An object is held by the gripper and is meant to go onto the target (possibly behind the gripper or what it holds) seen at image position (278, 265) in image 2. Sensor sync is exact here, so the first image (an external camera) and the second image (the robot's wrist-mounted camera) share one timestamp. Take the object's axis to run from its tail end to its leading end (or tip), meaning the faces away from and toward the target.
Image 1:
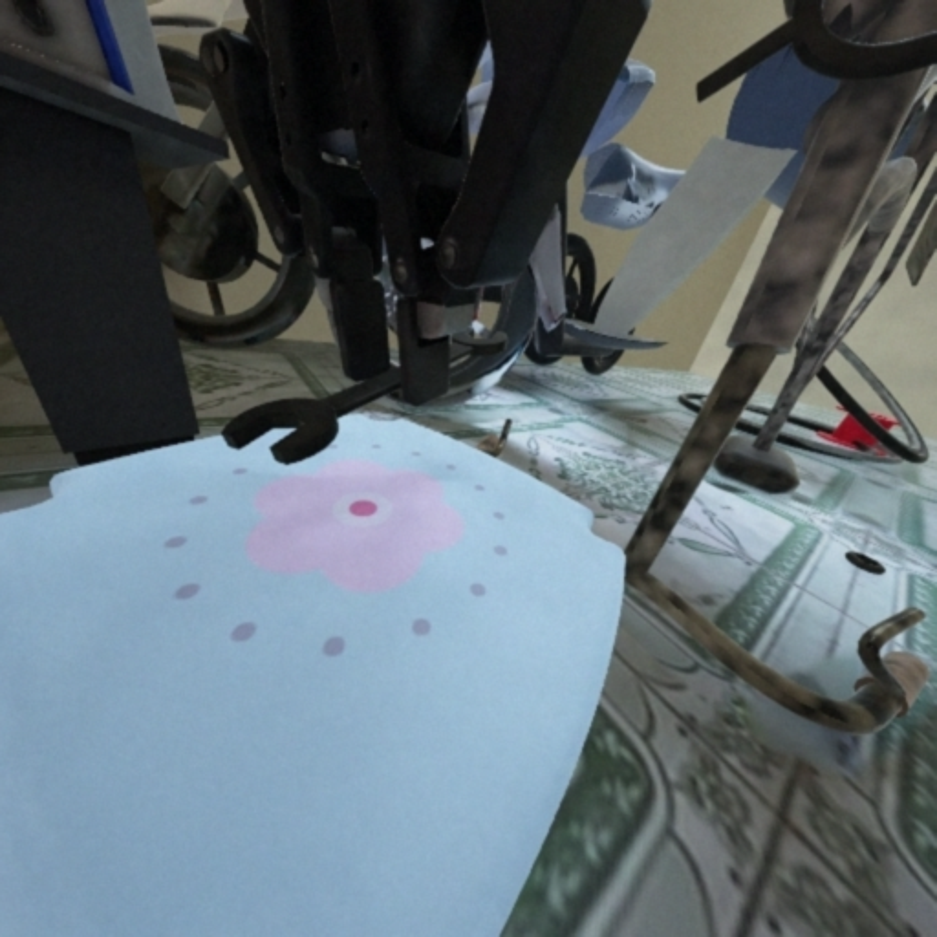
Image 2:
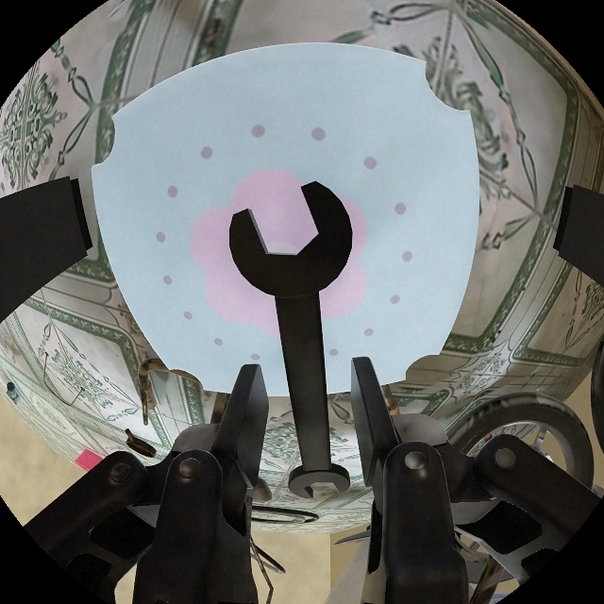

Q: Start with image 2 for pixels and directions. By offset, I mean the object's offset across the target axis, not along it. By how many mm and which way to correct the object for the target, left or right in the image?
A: 17.5 mm left
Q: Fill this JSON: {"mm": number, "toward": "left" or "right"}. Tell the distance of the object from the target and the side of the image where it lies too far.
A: {"mm": 17.5, "toward": "right"}
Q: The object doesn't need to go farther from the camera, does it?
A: No, it doesn't.
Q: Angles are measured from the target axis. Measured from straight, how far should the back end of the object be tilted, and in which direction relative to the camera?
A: 15°, away from the camera
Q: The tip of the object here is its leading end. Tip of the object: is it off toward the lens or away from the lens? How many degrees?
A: Away from the lens, 15°
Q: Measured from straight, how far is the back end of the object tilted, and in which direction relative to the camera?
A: 15°, toward the camera
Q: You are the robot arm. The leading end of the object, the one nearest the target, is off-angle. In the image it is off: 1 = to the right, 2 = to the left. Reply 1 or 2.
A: 1
